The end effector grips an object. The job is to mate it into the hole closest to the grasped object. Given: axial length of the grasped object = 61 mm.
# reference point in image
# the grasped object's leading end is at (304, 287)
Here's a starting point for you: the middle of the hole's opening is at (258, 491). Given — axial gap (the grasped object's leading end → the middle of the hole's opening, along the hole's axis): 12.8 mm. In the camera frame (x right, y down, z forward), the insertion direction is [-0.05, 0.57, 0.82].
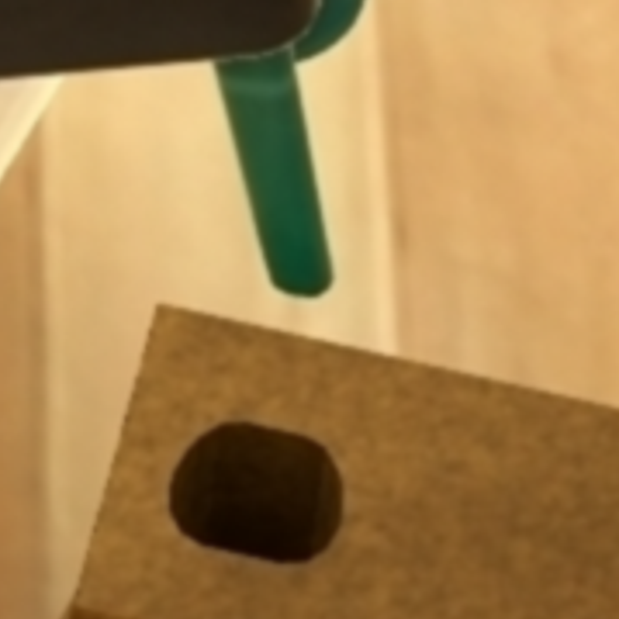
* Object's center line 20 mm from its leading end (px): (264, 94)
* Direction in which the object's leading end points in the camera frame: [0.13, 0.54, 0.83]
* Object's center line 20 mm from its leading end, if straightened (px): (332, 83)
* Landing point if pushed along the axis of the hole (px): (287, 412)
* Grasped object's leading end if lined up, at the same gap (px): (275, 367)

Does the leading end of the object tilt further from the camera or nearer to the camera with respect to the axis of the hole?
Further

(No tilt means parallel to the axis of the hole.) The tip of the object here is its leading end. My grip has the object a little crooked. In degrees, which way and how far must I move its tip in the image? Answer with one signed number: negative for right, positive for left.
10.2°

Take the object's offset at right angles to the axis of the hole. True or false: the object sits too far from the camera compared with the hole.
True
